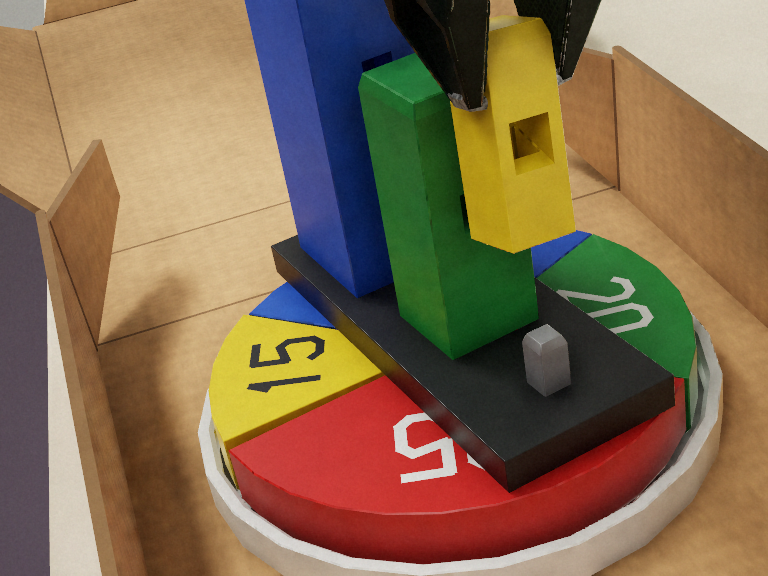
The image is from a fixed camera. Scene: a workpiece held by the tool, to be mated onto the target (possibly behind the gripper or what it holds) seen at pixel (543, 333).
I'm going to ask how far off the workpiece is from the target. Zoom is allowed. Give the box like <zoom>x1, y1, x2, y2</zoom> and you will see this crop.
<zoom>280, 40, 650, 410</zoom>
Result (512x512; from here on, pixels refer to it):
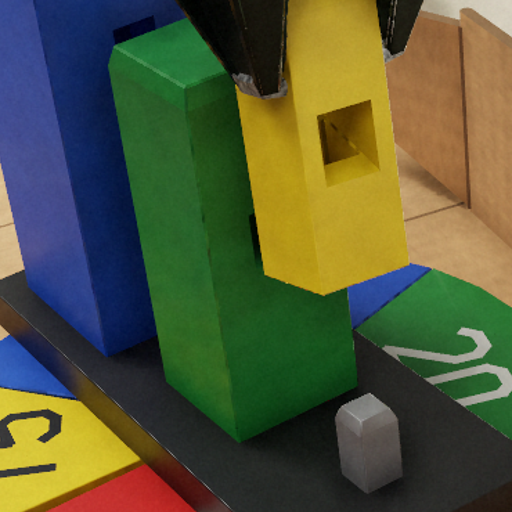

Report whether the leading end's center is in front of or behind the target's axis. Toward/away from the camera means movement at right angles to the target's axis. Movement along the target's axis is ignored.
in front

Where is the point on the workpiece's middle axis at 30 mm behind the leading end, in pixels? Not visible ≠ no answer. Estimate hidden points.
(305, 46)

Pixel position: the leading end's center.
(336, 270)

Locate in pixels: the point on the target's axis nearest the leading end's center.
(348, 262)

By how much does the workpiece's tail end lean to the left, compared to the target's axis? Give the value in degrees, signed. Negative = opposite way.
1

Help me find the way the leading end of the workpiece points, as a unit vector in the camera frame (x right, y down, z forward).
[0.17, 0.93, 0.33]

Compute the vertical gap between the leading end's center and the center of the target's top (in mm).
23.6 mm

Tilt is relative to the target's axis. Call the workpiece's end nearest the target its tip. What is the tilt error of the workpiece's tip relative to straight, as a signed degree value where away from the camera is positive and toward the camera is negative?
-13°

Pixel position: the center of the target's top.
(364, 406)

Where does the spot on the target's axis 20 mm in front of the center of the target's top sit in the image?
(351, 285)

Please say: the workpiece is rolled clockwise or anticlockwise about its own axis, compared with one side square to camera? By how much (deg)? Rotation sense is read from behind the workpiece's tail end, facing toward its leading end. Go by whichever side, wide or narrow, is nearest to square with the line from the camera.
anticlockwise, 32 degrees

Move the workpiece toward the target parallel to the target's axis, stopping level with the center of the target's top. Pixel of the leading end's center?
(353, 415)
